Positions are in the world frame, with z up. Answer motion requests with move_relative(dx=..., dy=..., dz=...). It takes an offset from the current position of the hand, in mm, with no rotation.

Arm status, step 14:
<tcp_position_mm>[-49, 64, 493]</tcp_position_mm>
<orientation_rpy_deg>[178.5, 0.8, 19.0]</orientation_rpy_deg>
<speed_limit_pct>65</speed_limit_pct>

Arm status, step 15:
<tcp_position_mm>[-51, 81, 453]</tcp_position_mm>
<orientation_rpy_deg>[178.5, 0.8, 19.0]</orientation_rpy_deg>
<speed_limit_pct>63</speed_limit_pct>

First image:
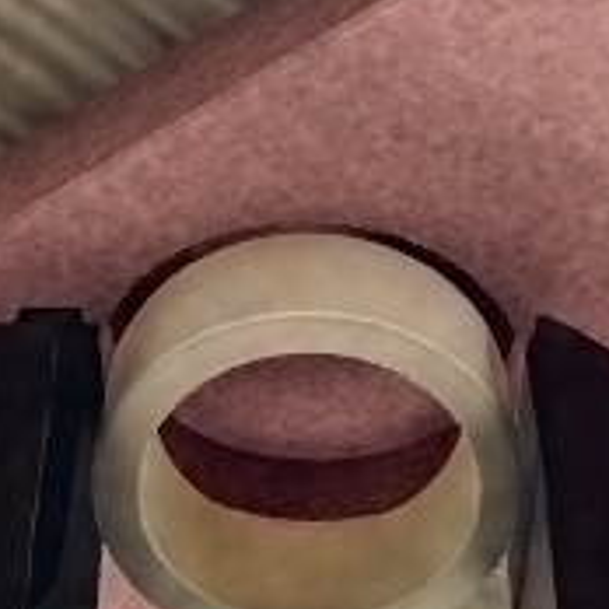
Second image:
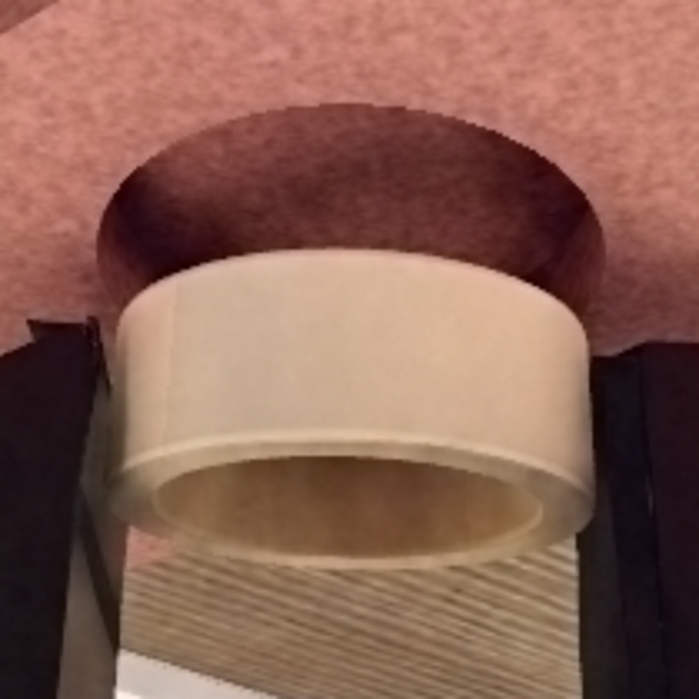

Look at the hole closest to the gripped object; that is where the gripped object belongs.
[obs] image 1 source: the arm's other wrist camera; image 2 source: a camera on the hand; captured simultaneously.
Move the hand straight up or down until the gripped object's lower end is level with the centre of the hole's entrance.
move_relative(dx=0, dy=0, dz=-5)

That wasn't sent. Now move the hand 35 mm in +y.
move_relative(dx=0, dy=35, dz=0)

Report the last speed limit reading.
63%

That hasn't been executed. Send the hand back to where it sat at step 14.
move_relative(dx=2, dy=-17, dz=40)
